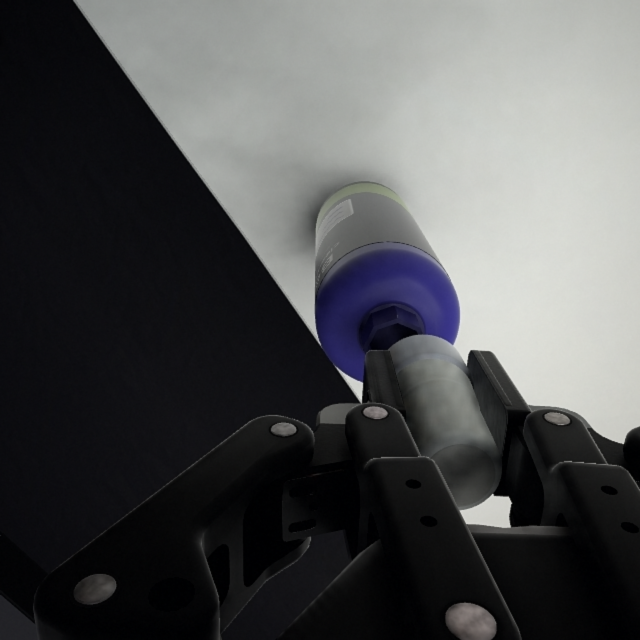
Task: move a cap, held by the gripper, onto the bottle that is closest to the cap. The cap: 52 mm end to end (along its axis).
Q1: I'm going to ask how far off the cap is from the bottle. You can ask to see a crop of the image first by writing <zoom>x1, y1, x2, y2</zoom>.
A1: <zoom>250, 270, 530, 550</zoom>
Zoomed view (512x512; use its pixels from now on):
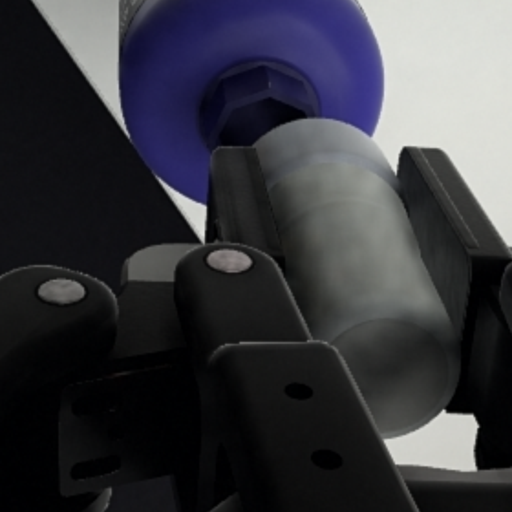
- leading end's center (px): (311, 192)
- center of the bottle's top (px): (265, 142)
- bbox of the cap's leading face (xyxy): [231, 117, 392, 264]
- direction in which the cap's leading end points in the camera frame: [0.00, -0.32, 0.95]
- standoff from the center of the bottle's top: 15.4 mm
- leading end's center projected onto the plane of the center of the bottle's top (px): (297, 150)
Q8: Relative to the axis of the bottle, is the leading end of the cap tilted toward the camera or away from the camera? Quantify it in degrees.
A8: 3 degrees away
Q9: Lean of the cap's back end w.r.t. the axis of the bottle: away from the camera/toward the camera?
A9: toward
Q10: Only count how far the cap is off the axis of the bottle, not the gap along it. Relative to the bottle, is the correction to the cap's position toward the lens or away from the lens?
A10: Toward the lens
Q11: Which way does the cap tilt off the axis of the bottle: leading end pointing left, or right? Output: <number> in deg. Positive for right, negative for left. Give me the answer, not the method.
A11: -1
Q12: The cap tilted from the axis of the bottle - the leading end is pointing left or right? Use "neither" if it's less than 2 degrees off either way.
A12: neither
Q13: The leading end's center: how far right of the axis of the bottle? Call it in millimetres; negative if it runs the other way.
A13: 4.8
